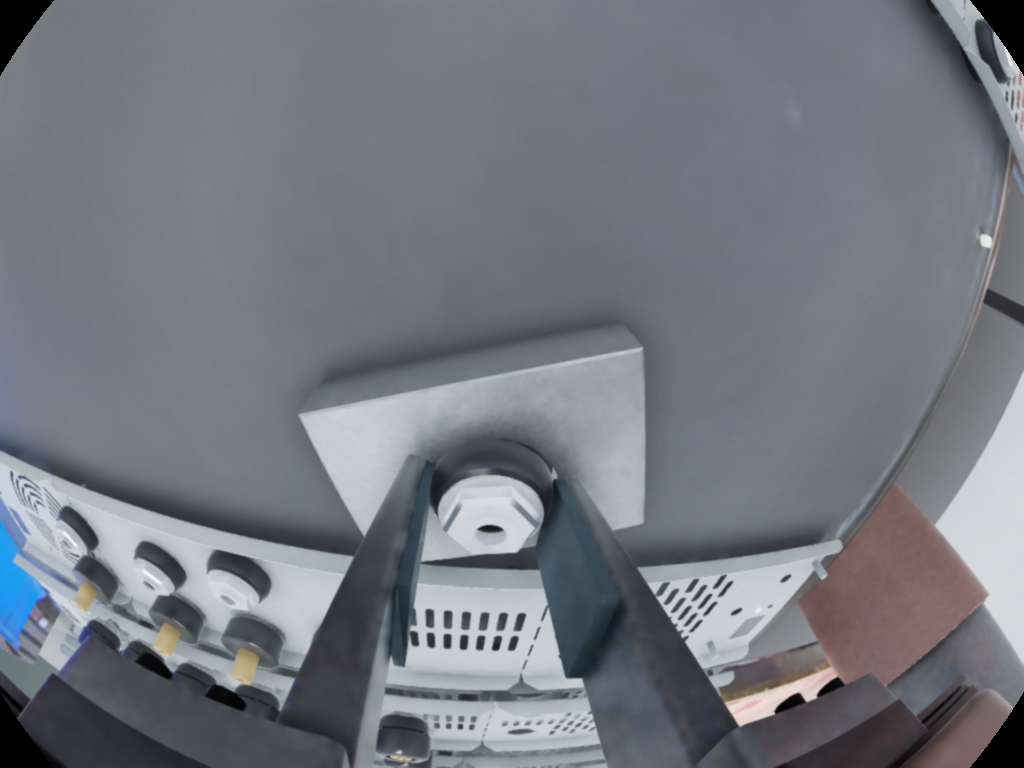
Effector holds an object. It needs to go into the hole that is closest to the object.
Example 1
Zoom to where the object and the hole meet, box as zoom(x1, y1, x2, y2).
zoom(350, 360, 590, 600)
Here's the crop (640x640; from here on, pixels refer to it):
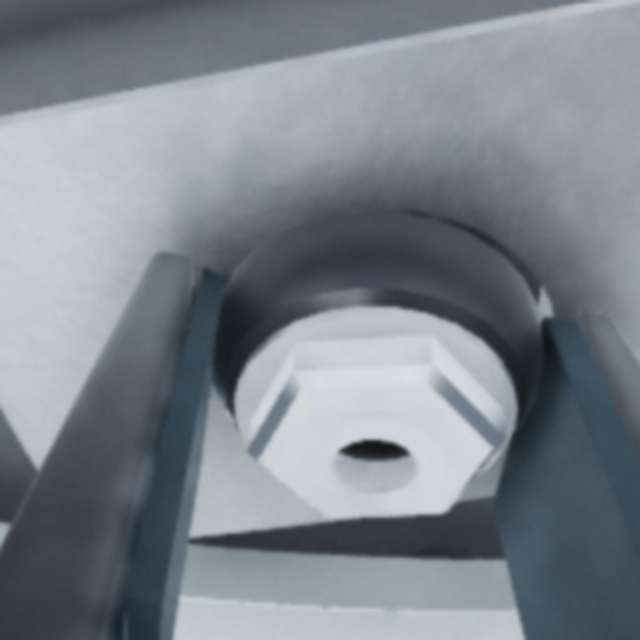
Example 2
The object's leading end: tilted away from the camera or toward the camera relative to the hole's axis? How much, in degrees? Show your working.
If it were straight, the object would be seen about 42° from end-on
It's seen about 44° from end-on
Its tail end leans 44 - 42 = 2° away from the camera, so its leading end points toward the camera
So: 2° toward
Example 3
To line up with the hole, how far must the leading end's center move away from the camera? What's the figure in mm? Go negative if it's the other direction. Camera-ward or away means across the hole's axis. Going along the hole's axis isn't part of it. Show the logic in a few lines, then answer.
Leading end at (377, 341), hole at (383, 349)
Gap along the axis ≈ 4.0 mm
Pushed straight in, it lands at (376, 312)
Its miss has a component of 37.3 px toward the camera
Scale that way ≈ 7.78 px/mm
Offset = 37.3 / 7.78 = 4.8 mm
So: 4.8
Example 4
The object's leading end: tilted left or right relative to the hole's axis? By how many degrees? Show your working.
Leading end at (377, 341)
10 mm back along its center line: (375, 421)
If it were straight, that would be at (379, 420)
The difference has a component of 4.5 px left
At about 11.93 px/mm, that's 4.5 / 11.93 = 0.4 mm
Its tail end leans asin(0.4 / 10) = 2° that way, so its leading end points right
So: 2° right
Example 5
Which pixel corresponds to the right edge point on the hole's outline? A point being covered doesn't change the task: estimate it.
(555, 342)
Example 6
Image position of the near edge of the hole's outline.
(379, 209)
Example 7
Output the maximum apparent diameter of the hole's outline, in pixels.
345
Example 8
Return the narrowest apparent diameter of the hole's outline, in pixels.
252
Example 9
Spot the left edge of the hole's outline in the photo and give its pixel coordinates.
(211, 352)
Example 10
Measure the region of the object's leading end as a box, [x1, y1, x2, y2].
[215, 212, 539, 446]
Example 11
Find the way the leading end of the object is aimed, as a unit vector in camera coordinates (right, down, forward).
[-0.02, -0.49, 0.87]
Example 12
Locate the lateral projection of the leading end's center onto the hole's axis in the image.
(384, 378)
